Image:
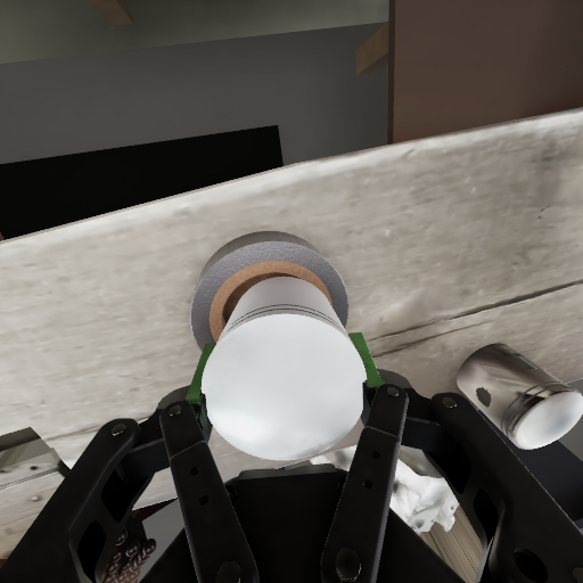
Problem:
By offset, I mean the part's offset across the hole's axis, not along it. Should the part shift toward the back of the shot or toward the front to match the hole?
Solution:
Toward the front
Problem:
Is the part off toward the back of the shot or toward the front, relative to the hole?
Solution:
Toward the back
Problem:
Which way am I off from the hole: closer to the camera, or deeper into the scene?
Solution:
Deeper into the scene.
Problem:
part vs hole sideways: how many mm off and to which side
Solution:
6 mm, right
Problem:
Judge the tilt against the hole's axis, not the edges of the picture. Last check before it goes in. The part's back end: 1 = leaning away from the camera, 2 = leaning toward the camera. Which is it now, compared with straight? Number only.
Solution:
2
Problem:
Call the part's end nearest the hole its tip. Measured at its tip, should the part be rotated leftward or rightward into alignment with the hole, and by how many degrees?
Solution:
Leftward, 5.9°
